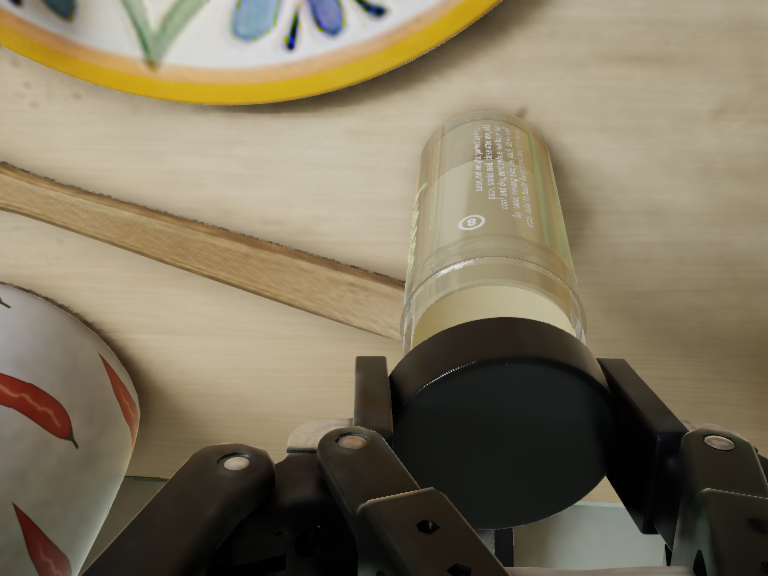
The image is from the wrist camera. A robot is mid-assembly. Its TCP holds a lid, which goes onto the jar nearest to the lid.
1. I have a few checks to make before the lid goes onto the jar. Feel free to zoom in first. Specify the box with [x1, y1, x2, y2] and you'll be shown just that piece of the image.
[260, 136, 700, 576]
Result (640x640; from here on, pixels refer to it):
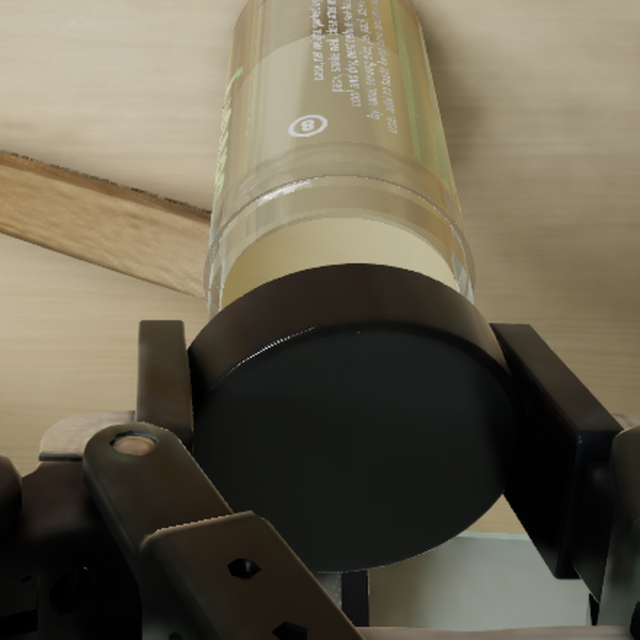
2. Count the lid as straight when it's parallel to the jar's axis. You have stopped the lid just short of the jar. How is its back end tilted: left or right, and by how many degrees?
Right, 8°
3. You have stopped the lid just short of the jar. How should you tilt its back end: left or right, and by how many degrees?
Left, 8°
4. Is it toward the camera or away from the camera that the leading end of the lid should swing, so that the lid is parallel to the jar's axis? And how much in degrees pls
3 deg toward
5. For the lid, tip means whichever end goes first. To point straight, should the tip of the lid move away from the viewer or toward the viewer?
toward
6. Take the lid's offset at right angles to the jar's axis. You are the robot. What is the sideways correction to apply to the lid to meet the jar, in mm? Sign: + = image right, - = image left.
+0.9 mm
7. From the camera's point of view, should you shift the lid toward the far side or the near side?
The far side
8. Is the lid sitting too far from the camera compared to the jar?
No
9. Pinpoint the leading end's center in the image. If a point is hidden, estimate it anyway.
(336, 397)
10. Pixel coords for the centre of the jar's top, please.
(338, 314)
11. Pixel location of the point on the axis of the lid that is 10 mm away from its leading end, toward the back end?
(348, 444)
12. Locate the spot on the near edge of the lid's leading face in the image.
(328, 263)
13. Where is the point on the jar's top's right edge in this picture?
(475, 309)
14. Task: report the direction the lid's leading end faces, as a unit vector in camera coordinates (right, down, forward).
[-0.05, -0.54, 0.84]
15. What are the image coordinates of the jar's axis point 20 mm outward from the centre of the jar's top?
(342, 398)
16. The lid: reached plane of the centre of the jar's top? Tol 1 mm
No
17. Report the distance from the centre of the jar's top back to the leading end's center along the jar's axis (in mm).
23.3
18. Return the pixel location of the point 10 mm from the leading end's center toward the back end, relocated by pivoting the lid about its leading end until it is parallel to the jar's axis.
(338, 447)
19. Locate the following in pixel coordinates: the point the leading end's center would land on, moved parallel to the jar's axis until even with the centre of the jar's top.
(332, 297)
